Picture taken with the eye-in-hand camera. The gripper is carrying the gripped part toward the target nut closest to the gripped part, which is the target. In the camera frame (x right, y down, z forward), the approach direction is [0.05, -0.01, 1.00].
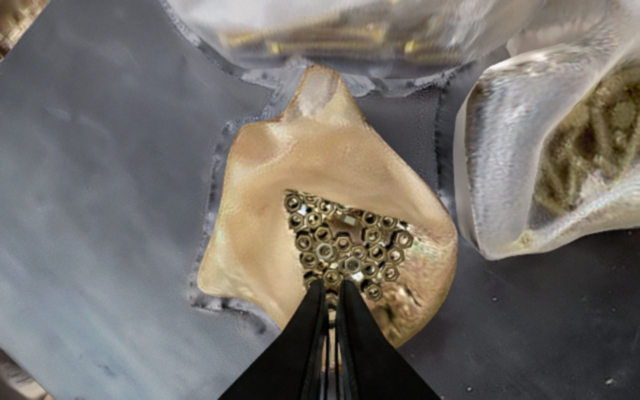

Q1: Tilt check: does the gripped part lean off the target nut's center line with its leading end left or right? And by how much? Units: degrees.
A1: Unclear from this view: probably between 21.0° left and 9.0° right. A closer look or another angle would help.
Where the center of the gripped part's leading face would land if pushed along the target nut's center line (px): (332, 283)
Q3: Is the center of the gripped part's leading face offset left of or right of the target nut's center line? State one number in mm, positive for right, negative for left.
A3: 0.0
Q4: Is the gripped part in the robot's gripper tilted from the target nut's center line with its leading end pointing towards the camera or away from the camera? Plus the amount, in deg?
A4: Hard to tell from this view: somewhere between 22.0° towards and 8.0° away. I'd look again from closer, or from another side.
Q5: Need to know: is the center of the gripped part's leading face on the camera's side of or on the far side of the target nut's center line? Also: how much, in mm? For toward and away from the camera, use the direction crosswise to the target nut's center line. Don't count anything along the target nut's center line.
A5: Far side, 2.3 mm
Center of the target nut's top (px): (332, 278)
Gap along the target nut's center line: 34.7 mm
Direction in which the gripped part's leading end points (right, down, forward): [0.04, 0.04, 1.00]
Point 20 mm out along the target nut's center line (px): (331, 292)
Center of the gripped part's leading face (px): (331, 312)
